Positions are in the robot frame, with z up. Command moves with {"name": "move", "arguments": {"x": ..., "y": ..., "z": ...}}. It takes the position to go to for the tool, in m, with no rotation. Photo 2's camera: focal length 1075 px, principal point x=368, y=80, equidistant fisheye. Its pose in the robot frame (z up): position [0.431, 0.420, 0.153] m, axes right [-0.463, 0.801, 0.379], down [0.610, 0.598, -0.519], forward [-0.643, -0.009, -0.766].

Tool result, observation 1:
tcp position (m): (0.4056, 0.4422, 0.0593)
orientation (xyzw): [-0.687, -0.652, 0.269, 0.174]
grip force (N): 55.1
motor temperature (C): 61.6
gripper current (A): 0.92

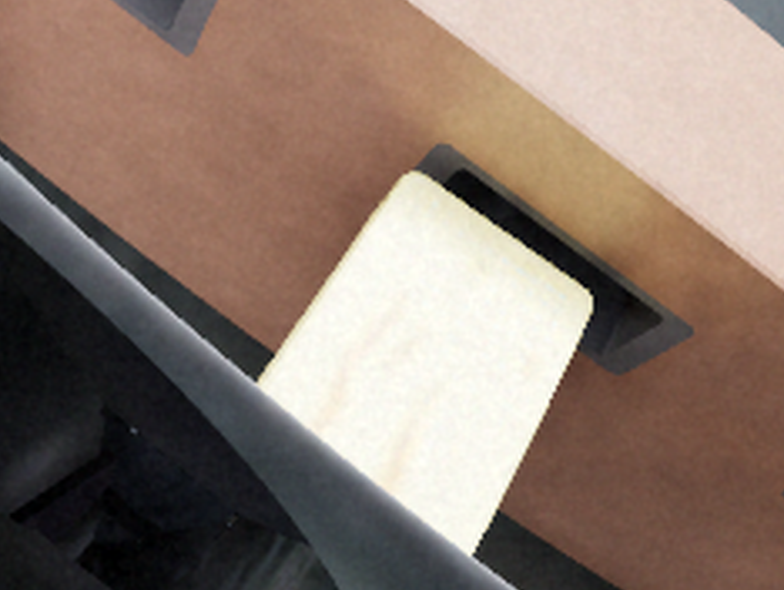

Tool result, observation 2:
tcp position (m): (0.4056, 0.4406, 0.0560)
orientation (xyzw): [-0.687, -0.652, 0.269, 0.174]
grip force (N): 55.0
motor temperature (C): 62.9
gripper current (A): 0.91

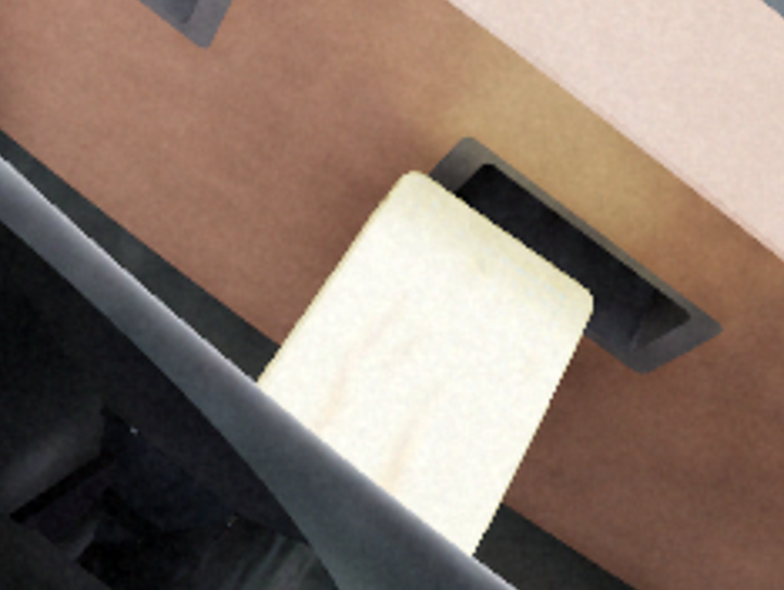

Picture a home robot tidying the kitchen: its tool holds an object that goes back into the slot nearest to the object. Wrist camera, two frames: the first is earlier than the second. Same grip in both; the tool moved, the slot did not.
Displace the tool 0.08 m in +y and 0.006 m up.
{"name": "move", "arguments": {"x": 0.4056, "y": 0.5206, "z": 0.0620}}
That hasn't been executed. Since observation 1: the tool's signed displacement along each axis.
(0.0000, -0.0016, -0.0033)
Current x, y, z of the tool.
(0.4056, 0.4406, 0.0560)
